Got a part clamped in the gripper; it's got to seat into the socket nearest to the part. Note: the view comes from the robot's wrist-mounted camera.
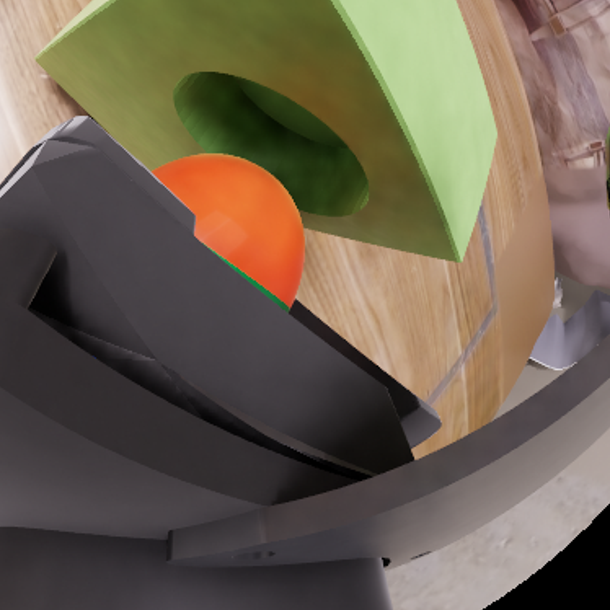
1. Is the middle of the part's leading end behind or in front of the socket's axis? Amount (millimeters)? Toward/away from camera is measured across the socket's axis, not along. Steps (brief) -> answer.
Leading end at (263, 173), socket at (264, 153)
Gap along the axis ≈ 1.0 mm
Pushed straight in, it lands at (264, 171)
Its miss has a component of 14.8 px away from the viewer
Scale that way ≈ 1.31 px/mm
Offset = 14.8 / 1.31 = 11.3 mm
Final answer: 11.3 mm behind
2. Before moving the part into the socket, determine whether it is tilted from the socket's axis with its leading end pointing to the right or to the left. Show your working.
Leading end at (263, 173)
20 mm back along its center line: (224, 227)
If it were straight, that would be at (227, 227)
The difference has a component of 2.7 px to the left
At about 3.4 px/mm, that's 2.7 / 3.4 = 0.8 mm
Its rear end leans asin(0.8 / 20) = 2° that way, so its leading end points to the right
Final answer: Right
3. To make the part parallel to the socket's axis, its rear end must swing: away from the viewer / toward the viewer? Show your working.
If it were straight, the part would be seen about 69° from end-on
It's seen about 73° from end-on
Its rear end leans 73 - 69 = 4° away from the viewer, so its leading end points toward the viewer
Final answer: Toward
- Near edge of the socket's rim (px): (294, 101)
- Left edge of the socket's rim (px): (172, 95)
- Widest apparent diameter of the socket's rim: 224 px
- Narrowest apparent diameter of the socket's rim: 95 px
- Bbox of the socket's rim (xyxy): [173, 71, 368, 216]
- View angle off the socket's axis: 66°
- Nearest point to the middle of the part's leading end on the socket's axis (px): (262, 156)
